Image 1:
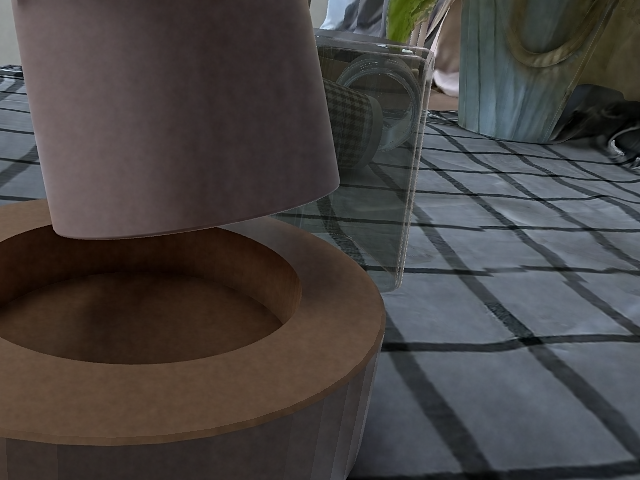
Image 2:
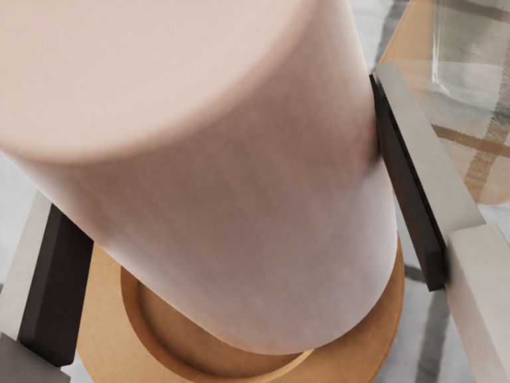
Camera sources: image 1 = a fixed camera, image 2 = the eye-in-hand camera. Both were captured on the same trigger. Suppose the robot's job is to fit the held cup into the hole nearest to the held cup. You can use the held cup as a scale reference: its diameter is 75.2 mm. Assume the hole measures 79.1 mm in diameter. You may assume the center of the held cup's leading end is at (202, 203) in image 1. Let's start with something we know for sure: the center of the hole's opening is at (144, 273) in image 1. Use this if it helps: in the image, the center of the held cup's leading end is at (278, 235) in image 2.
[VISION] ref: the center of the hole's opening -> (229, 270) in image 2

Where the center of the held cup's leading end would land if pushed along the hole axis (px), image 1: (199, 250)
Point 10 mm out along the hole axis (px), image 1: (146, 236)
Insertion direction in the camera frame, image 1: [-0.14, 0.92, 0.37]
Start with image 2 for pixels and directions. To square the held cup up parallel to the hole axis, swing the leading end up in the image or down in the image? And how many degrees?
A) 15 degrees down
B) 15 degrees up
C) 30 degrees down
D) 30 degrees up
B
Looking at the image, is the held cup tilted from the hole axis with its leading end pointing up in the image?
No
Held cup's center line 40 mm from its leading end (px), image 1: (174, 49)
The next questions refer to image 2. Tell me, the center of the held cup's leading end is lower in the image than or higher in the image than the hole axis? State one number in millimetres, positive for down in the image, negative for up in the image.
-10.8
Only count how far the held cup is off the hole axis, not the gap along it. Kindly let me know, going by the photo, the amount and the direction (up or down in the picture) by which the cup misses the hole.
Up, 10.8 mm
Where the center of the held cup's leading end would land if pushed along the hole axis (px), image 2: (280, 239)
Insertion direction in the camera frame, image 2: [0.08, 0.18, 0.98]
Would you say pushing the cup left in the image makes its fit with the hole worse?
No
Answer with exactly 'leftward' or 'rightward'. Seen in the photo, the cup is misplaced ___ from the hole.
rightward
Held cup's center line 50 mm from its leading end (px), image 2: (235, 165)
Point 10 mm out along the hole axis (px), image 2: (225, 269)
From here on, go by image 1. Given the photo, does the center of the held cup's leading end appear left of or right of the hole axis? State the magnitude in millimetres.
Right, 13.6 mm
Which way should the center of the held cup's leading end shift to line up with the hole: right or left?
Left
